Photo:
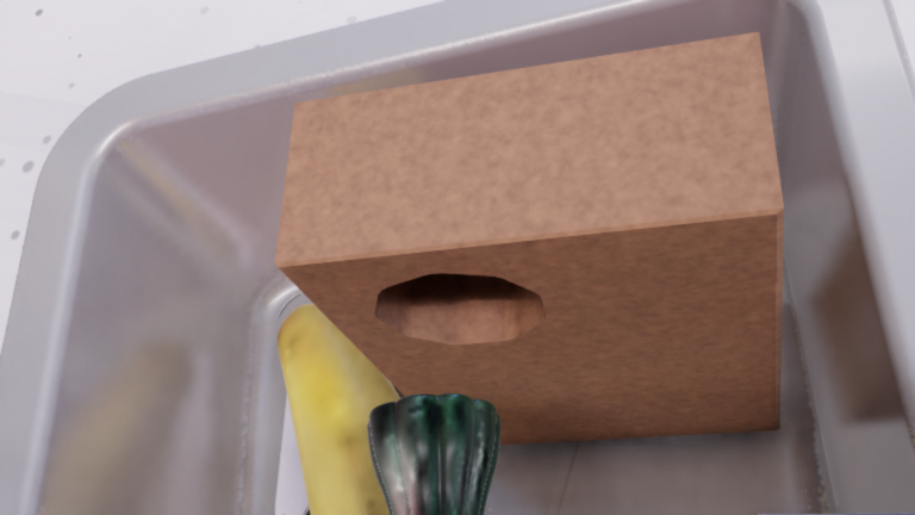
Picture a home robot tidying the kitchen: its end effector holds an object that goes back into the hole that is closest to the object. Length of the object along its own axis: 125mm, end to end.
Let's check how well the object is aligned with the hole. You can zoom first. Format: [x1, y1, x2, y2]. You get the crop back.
[270, 155, 630, 515]
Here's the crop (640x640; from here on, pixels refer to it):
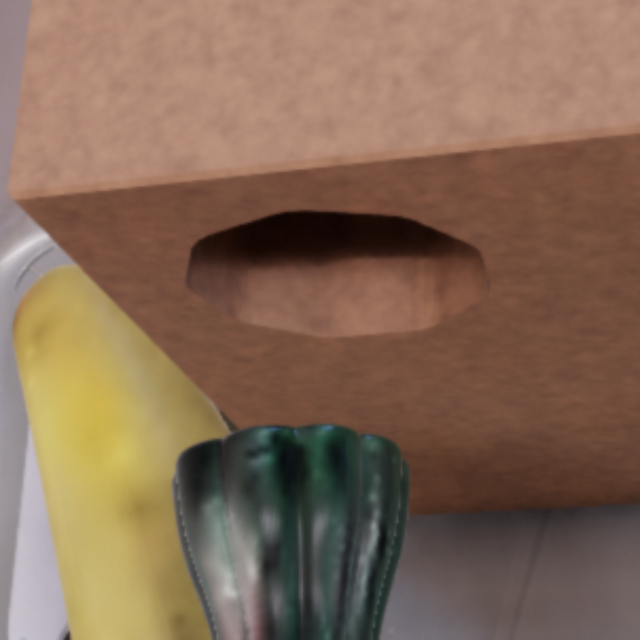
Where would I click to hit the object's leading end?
[293, 454]
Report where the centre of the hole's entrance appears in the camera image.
[337, 278]
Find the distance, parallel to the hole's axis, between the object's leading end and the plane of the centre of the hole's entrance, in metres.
0.0137 m
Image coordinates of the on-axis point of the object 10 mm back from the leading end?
[290, 556]
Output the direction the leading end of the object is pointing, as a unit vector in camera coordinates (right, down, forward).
[0.02, -0.89, 0.46]
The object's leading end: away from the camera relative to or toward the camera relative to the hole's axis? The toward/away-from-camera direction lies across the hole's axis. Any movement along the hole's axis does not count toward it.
away
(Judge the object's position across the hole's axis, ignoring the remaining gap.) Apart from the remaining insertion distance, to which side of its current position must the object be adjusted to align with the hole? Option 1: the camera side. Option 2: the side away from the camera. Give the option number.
1
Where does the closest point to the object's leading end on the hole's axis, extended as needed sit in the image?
[332, 416]
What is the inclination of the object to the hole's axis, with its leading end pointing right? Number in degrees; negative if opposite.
-1
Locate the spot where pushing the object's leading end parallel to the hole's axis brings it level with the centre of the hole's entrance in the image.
[298, 323]
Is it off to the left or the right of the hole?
left
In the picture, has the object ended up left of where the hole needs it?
Yes
